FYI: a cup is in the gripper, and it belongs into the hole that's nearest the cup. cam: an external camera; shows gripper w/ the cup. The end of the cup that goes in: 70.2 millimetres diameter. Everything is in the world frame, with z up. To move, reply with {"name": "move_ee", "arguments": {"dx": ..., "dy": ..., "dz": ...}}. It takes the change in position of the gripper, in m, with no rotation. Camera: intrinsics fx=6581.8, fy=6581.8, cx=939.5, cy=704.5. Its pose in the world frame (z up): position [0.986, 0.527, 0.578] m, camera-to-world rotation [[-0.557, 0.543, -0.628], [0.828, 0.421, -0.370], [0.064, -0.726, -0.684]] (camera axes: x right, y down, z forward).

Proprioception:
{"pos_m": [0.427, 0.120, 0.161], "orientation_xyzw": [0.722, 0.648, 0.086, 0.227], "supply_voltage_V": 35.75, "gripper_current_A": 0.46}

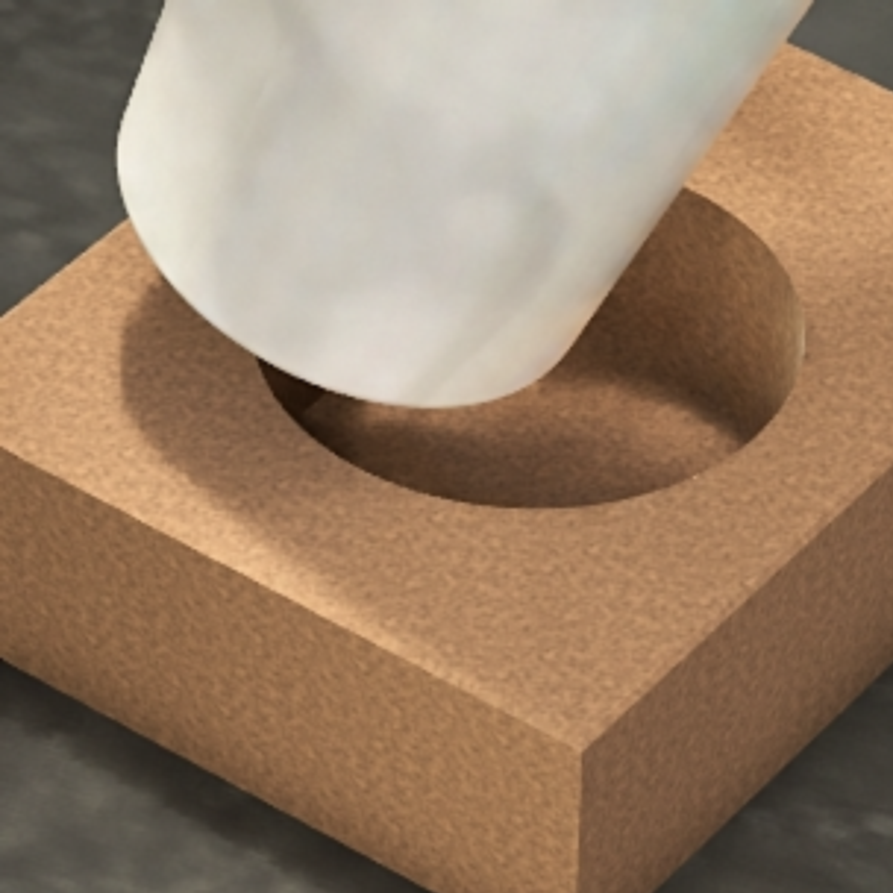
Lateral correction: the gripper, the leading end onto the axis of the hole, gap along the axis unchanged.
{"name": "move_ee", "arguments": {"dx": -0.015, "dy": 0.019, "dz": 0.000}}
